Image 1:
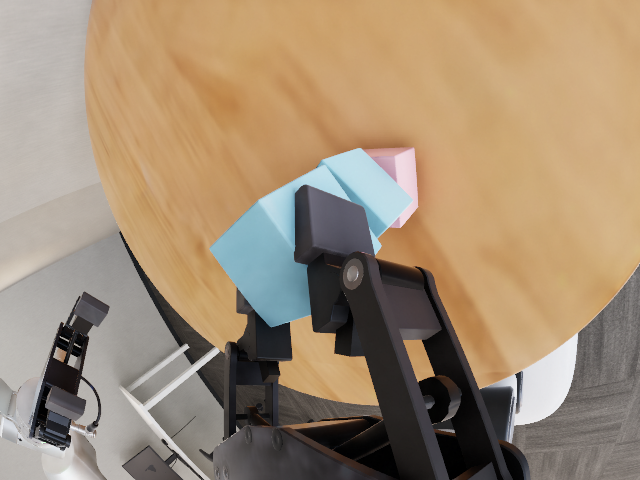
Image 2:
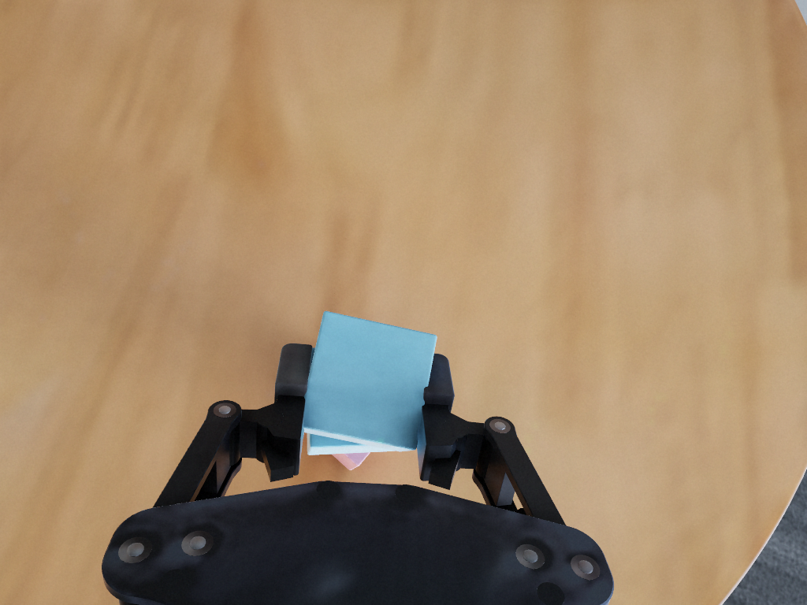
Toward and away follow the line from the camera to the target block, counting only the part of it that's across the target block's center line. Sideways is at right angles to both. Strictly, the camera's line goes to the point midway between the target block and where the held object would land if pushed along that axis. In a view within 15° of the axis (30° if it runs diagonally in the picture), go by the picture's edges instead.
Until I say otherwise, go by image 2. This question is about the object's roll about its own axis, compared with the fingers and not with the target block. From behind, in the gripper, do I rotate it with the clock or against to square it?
against

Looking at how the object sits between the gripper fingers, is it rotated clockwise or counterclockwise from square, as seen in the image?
Clockwise

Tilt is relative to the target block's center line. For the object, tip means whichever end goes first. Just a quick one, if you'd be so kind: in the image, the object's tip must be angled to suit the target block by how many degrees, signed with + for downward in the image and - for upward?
+3.7°

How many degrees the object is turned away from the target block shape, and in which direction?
13.9° clockwise

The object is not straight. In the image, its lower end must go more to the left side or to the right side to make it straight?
left
